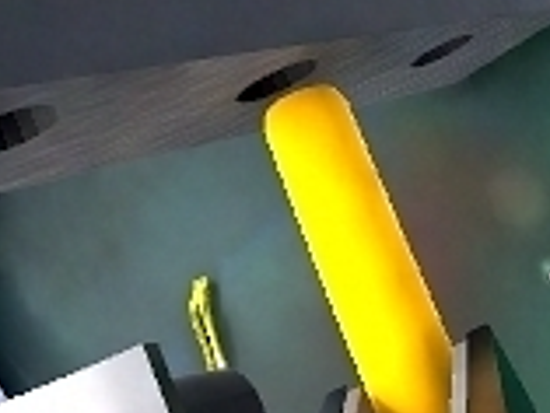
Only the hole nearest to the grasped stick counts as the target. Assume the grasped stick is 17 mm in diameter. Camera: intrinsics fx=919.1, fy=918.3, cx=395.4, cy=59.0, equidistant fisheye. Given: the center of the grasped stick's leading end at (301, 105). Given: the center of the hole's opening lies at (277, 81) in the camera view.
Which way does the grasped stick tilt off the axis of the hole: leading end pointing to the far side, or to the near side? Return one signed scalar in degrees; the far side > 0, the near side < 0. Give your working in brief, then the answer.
If it were straight, the grasped stick would be seen about 79° from end-on
It's seen about 68° from end-on
Its rear end leans 79 - 68 = 11° to the near side, so its leading end points to the far side
=> 11

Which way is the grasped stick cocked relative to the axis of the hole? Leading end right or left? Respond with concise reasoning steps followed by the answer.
Leading end at (301, 105)
50 mm back along its center line: (398, 342)
If it were straight, that would be at (414, 336)
The difference has a component of 16.8 px left
At about 5.37 px/mm, that's 16.8 / 5.37 = 3.1 mm
Its rear end leans asin(3.1 / 50) = 4° that way, so its leading end points right
=> right
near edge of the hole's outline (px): (272, 72)
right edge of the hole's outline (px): (319, 62)
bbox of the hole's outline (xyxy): [235, 59, 318, 102]
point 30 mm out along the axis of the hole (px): (343, 218)
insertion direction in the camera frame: [-0.44, -0.88, 0.19]
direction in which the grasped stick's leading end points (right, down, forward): [-0.38, -0.84, 0.39]
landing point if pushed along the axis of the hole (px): (288, 77)
